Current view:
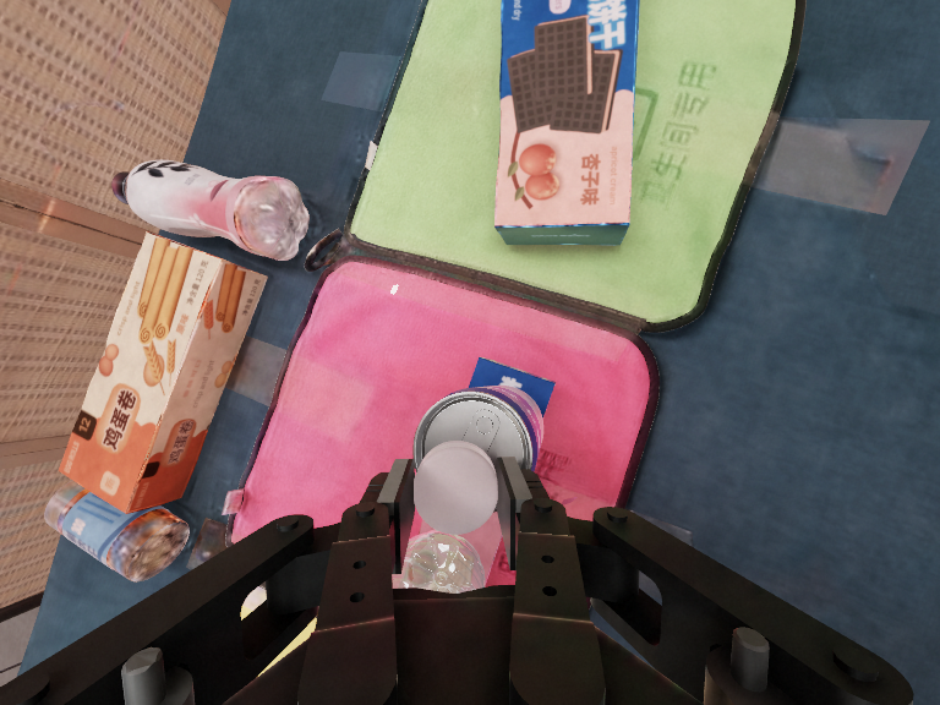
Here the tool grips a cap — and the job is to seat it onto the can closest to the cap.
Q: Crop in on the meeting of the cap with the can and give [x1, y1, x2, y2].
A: [370, 320, 640, 590]
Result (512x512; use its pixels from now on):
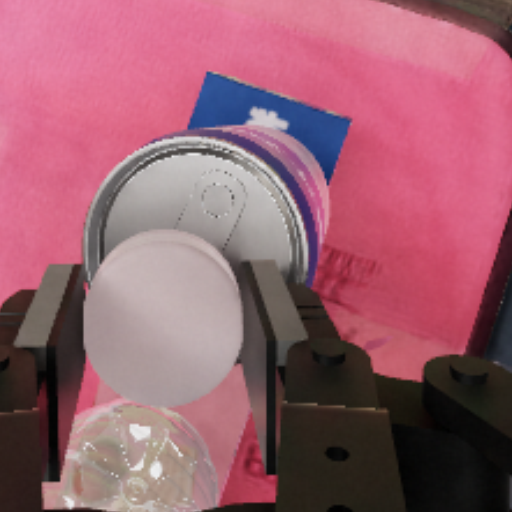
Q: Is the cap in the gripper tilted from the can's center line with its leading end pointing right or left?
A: Left
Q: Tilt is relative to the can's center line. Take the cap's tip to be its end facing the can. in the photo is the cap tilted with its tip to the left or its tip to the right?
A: left
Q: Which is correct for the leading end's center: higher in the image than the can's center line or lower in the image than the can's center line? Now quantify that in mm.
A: Lower, 11 mm
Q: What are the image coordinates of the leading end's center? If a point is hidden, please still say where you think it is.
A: (164, 305)
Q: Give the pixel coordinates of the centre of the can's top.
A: (193, 250)
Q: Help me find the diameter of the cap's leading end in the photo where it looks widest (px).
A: 154 px
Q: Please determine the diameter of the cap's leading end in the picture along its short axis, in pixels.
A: 150 px
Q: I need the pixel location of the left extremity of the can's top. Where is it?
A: (100, 247)
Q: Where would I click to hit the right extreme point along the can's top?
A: (291, 254)
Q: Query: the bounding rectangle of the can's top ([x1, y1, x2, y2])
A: [101, 153, 290, 349]
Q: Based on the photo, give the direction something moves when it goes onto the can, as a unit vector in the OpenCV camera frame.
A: [0.22, 0.07, 0.97]
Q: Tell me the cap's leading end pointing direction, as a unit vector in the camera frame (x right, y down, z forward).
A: [-0.01, 0.05, 1.00]
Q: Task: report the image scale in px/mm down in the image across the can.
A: 4.5
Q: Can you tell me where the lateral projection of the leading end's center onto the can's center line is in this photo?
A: (186, 256)
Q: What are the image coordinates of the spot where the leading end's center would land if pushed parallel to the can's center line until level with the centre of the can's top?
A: (172, 298)
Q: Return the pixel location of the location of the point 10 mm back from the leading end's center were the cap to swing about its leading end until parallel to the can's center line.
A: (152, 317)
